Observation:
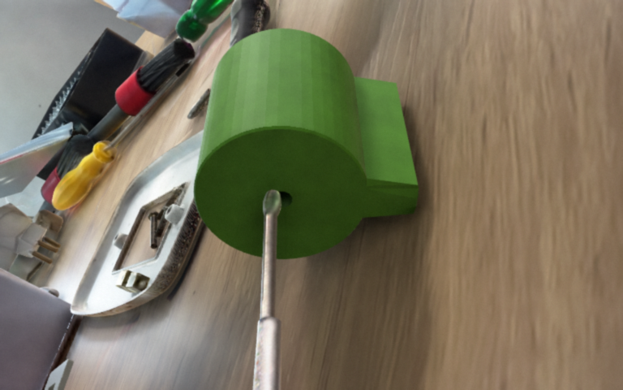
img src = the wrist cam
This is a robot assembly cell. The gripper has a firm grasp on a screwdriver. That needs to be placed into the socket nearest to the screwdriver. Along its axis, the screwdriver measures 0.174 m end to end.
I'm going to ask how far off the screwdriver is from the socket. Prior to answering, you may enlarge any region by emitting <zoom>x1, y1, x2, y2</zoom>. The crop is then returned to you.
<zoom>160, 130, 340, 310</zoom>
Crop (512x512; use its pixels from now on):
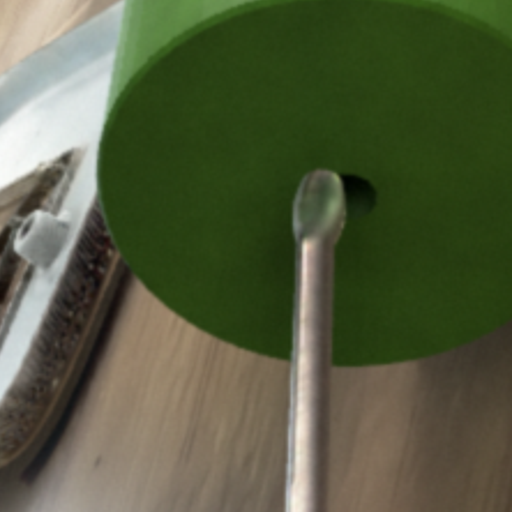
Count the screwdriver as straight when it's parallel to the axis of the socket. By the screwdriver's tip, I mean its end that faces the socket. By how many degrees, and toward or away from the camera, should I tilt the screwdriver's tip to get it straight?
8 degrees, away from the camera.
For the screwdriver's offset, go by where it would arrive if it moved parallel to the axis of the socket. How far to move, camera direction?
2 mm away from the camera.
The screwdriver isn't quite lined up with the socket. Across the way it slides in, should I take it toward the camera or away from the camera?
away
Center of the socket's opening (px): [346, 197]
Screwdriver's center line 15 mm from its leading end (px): [314, 331]
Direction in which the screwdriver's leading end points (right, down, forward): [0.00, -0.75, 0.66]
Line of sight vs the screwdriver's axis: 49°
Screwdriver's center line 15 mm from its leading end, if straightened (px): [316, 312]
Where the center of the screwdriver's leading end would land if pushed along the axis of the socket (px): [321, 173]
